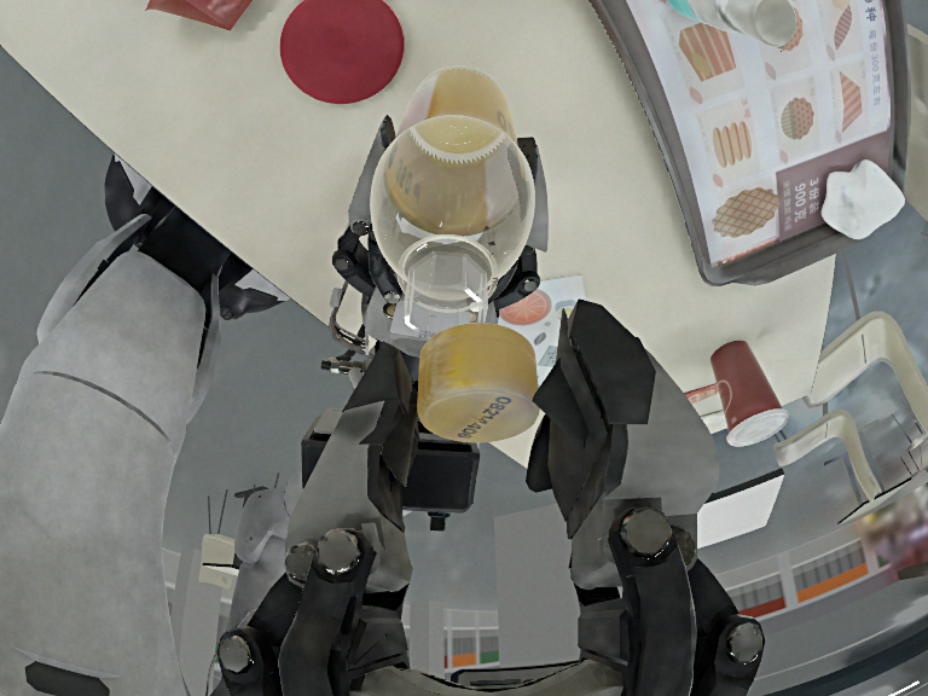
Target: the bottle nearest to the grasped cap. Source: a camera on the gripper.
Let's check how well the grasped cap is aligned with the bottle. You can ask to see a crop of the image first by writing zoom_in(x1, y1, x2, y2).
zoom_in(340, 190, 580, 430)
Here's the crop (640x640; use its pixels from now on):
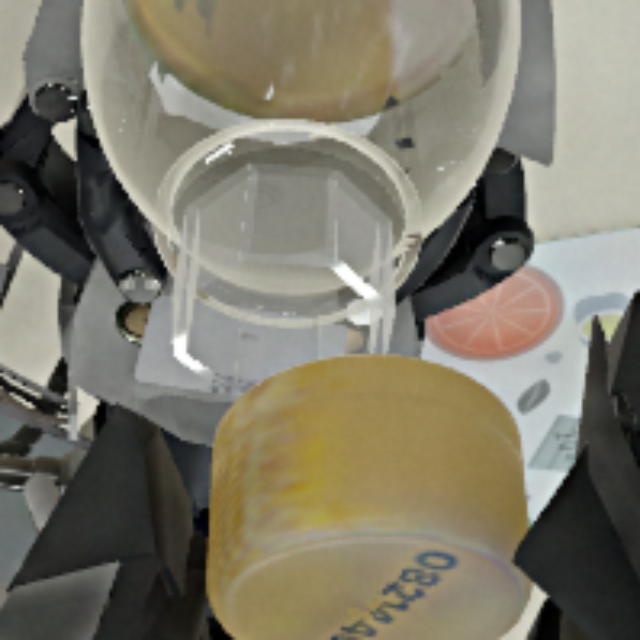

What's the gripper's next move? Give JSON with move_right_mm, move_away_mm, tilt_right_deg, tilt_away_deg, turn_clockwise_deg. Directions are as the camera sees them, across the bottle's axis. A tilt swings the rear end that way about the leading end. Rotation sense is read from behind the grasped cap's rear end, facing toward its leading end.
{"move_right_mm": -8.6, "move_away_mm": -1.1, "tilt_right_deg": 0, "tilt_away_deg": -1, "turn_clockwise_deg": 0}

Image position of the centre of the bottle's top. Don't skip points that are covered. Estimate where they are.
(281, 334)

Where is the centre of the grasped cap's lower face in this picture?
(367, 451)

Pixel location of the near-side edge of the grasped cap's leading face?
(374, 350)

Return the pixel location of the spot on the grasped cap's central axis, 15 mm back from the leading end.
(370, 590)

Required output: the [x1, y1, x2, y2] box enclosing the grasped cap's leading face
[213, 350, 520, 532]

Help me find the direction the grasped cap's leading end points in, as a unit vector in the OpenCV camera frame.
[0.00, -0.79, 0.61]

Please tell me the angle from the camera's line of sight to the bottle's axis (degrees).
47°

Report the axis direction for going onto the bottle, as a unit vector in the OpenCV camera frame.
[0.00, -0.78, 0.62]

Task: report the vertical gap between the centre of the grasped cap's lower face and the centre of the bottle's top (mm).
14.0 mm

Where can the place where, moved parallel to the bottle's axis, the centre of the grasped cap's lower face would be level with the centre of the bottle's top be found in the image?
(365, 343)

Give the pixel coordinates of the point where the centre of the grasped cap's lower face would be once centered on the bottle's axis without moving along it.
(276, 443)
